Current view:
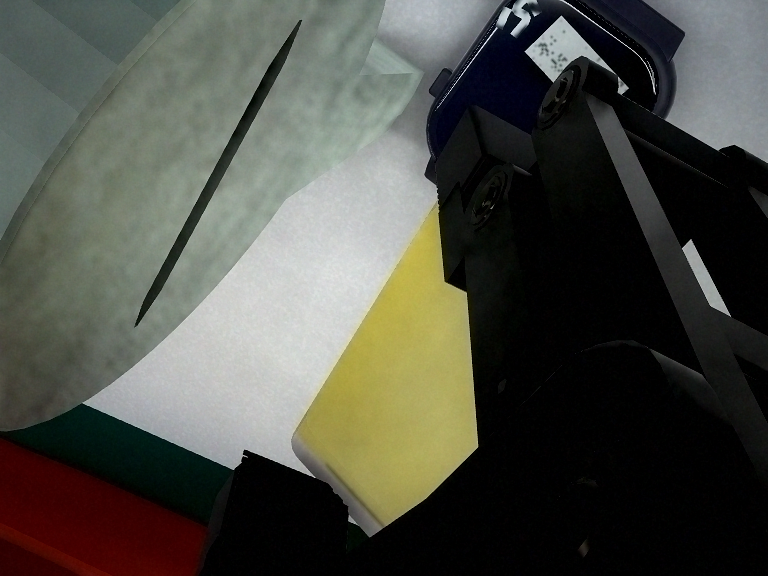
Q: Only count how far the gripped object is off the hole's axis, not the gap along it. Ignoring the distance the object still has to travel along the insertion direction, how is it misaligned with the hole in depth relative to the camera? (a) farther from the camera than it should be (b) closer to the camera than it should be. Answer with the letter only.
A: a

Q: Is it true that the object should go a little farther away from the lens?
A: No

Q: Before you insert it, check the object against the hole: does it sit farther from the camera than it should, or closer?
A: Farther

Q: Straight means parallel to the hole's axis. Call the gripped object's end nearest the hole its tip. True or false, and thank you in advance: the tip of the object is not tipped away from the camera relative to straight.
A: False

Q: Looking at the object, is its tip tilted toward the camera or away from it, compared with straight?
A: away

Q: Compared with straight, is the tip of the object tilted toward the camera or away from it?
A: The tip is tilted 18° away from the camera.

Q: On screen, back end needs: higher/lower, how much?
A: Higher, 6°
